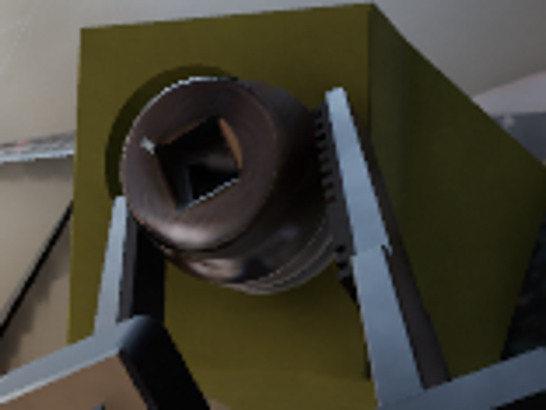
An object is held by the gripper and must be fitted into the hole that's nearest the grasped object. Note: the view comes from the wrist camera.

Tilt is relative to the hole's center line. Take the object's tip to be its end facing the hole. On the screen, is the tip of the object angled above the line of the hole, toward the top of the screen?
No

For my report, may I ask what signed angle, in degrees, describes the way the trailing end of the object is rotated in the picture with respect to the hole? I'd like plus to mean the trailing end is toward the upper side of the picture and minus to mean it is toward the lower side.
+4°

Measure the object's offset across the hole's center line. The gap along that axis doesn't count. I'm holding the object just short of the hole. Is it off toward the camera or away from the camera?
It's off toward the camera.

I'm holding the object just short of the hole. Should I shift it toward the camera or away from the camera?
I should shift it away from the camera.

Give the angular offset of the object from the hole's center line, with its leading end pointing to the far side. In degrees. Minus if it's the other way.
-3
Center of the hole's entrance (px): (188, 158)
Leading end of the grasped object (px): (266, 198)
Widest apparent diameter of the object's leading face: 191 px
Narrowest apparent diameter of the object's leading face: 175 px
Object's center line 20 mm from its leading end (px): (232, 181)
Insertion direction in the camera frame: [0.41, 0.08, 0.91]
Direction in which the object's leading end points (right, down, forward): [0.43, 0.17, 0.89]
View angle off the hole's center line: 25 deg
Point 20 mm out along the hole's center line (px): (151, 146)
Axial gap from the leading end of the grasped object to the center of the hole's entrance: 3 mm
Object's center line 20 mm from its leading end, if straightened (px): (234, 189)
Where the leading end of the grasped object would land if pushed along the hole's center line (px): (269, 199)
